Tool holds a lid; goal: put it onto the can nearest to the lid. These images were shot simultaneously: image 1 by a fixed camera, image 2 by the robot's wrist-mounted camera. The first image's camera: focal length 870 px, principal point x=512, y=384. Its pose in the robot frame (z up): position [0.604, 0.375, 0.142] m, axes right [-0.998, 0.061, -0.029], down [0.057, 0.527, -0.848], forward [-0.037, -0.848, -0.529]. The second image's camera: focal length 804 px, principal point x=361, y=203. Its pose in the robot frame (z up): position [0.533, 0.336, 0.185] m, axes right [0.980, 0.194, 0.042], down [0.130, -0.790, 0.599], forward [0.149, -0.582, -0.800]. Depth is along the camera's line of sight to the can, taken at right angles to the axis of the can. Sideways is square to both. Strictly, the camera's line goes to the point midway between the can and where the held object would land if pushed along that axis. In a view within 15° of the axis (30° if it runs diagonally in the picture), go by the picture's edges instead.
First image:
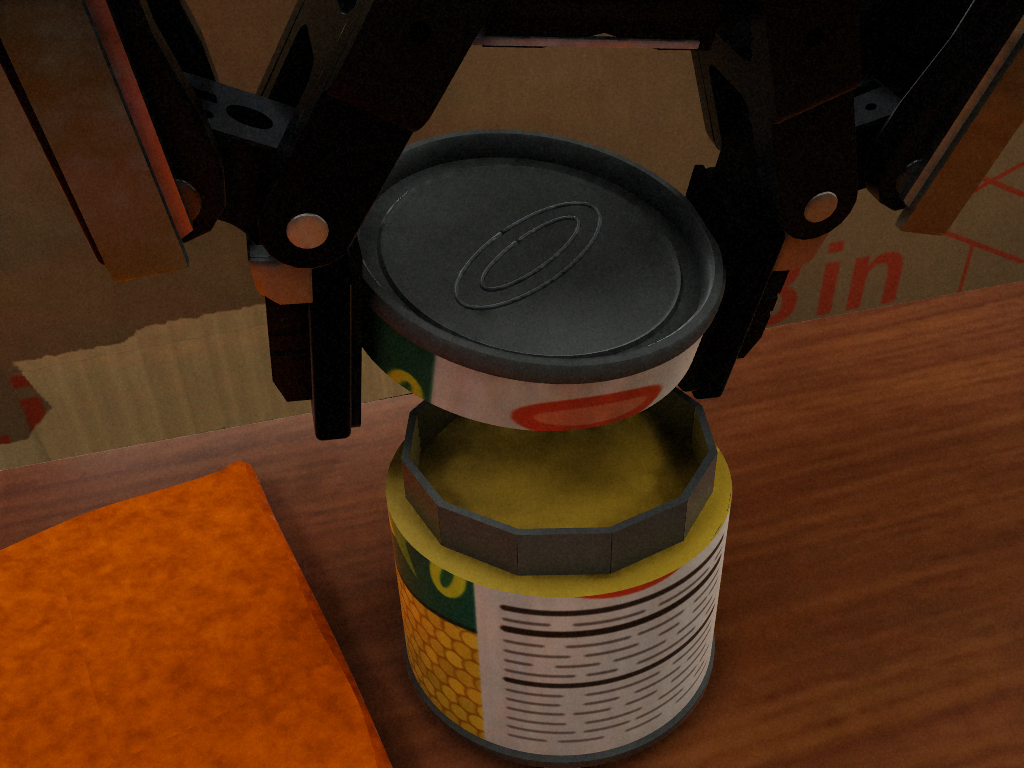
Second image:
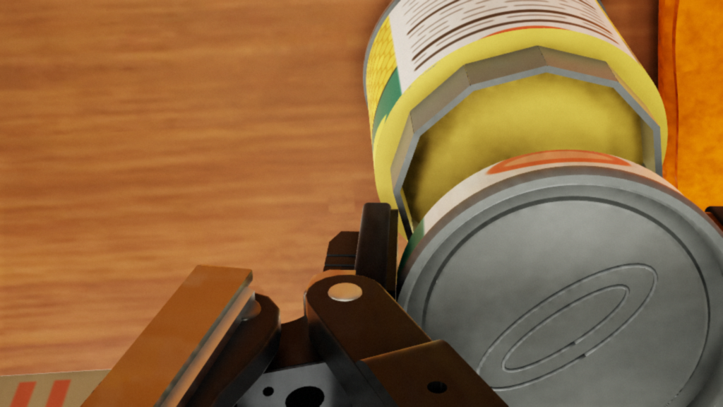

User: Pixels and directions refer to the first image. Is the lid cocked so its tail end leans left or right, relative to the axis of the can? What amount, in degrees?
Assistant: right, 10°

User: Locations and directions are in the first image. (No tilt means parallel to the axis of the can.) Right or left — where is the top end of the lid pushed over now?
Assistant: It is pushed over to the right.
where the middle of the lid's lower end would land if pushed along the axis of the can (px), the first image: x=526, y=397
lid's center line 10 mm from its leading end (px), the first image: x=532, y=250
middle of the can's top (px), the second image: x=528, y=188
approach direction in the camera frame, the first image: [0.03, 0.85, 0.53]
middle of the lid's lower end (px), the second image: x=555, y=304
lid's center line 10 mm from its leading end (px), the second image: x=564, y=330
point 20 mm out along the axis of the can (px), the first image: x=556, y=332
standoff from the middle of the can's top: 21.4 mm
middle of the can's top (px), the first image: x=557, y=431

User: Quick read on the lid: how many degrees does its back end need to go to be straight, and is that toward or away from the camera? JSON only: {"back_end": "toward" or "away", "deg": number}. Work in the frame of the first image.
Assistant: {"back_end": "away", "deg": 14}

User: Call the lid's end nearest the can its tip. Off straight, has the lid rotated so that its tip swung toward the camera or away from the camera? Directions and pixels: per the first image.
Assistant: Away from the camera

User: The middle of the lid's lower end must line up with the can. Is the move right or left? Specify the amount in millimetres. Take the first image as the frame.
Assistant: right, 5.5 mm

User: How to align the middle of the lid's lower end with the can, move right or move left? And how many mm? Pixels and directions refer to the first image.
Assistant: right, 5.5 mm

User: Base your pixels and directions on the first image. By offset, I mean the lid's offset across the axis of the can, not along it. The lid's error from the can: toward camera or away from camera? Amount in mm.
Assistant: Away from camera, 11.4 mm.

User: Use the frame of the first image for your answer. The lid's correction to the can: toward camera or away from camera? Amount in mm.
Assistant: Toward camera, 11.4 mm.
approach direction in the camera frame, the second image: [-0.04, -0.60, 0.80]
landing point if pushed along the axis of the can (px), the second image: x=531, y=234
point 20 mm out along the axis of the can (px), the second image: x=551, y=251
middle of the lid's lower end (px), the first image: x=524, y=295
